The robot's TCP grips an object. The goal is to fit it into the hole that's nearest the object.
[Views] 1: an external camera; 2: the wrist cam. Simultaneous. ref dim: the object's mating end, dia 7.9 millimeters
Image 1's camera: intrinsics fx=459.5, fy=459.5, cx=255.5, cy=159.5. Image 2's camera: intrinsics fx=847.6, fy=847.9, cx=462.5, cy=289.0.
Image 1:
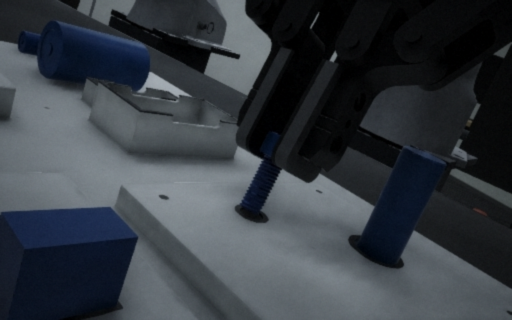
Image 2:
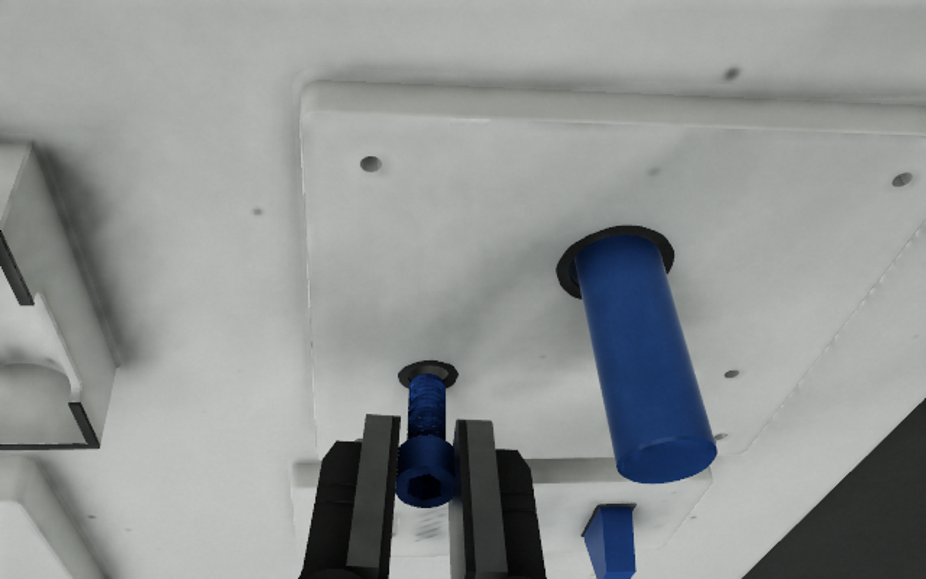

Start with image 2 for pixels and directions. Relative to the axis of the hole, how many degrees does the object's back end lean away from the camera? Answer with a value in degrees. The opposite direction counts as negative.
-15
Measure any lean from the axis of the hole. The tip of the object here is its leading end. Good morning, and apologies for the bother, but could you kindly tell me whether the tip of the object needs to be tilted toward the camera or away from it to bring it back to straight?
Toward
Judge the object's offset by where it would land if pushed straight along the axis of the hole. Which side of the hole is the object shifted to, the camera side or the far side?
The far side, 1.8 mm.
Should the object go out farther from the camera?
No
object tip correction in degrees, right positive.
-3
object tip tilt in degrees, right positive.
3
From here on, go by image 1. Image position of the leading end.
(249, 209)
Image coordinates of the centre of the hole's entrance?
(251, 213)
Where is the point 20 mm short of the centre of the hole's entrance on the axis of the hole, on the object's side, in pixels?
(271, 162)
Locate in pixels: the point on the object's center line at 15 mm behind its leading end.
(268, 171)
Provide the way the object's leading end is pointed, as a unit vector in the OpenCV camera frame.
[-0.45, 0.89, 0.02]
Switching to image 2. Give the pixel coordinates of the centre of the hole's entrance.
(428, 376)
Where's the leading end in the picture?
(427, 387)
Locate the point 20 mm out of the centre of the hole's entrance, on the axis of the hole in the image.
(433, 461)
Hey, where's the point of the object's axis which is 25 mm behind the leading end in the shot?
(425, 476)
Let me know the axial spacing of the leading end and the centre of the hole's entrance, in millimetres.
1.5 mm
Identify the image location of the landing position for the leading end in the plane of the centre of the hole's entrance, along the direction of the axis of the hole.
(427, 381)
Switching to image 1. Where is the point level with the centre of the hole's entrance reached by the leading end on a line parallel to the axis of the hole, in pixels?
(247, 213)
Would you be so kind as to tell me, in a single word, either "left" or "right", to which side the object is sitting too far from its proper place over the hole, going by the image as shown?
left
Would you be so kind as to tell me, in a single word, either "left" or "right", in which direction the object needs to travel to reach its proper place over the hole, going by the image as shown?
right
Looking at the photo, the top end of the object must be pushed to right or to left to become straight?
left
